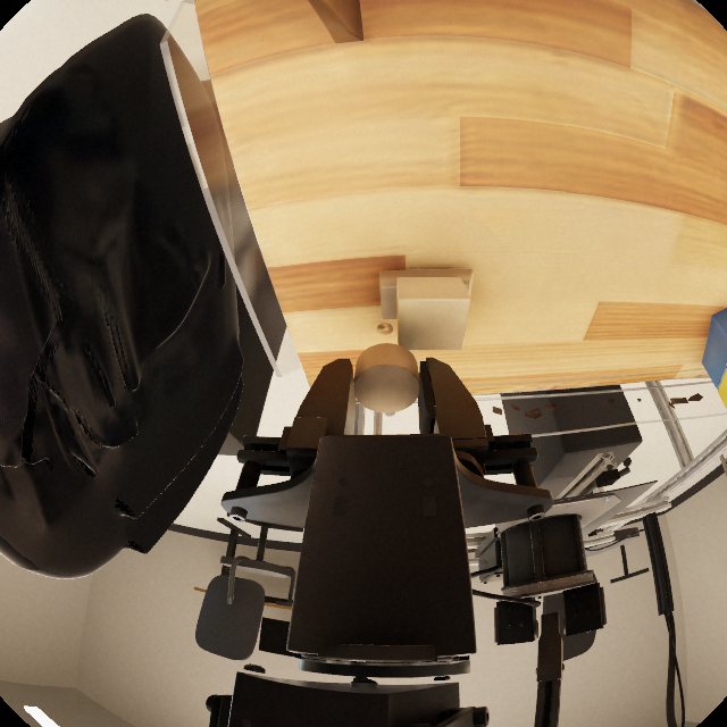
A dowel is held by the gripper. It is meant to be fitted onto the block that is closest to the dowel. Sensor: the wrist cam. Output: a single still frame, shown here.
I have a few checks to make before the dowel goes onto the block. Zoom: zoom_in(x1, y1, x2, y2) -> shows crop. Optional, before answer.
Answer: zoom_in(240, 250, 500, 510)
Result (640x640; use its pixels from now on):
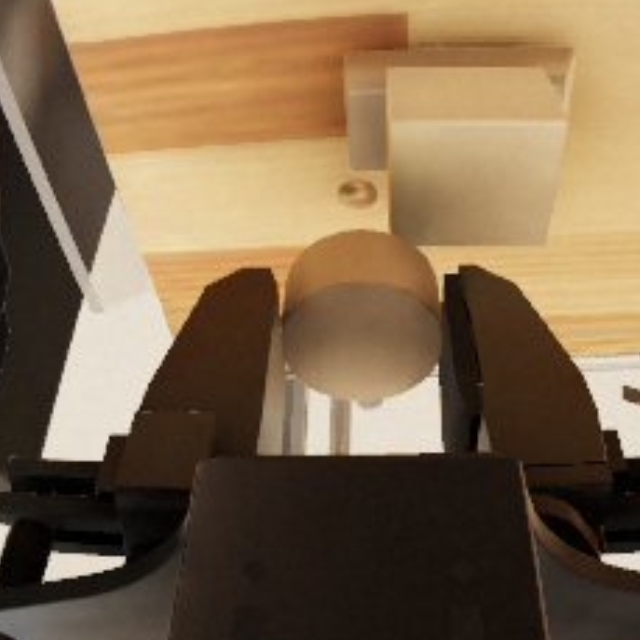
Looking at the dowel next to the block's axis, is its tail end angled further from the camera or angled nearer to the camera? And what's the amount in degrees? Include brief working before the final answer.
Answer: If it were straight, the dowel would be seen about 49° from end-on
It's seen about 39° from end-on
Its tail end leans 49 - 39 = 10° nearer to the camera, so its leading end points further from the camera
=> Nearer, 10°
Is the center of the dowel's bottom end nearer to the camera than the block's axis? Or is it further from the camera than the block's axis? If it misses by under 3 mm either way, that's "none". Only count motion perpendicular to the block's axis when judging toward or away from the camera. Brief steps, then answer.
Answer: Leading end at (361, 290), block at (474, 189)
Gap along the axis ≈ 9.3 mm
Pushed straight on, it lands at (361, 252)
Its miss has a component of 55.8 px further from the camera
Scale that way ≈ 4.03 px/mm
Offset = 55.8 / 4.03 = 13.8 mm
=> Further
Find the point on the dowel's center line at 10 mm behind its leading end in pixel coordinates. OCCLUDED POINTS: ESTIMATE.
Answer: (361, 328)
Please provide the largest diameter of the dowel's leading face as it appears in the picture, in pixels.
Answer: 153 px
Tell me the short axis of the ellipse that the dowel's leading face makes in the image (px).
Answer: 119 px
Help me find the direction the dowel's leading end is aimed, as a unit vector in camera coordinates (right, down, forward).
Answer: [0.05, -0.62, 0.78]
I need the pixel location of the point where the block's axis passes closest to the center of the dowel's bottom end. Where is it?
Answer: (480, 228)
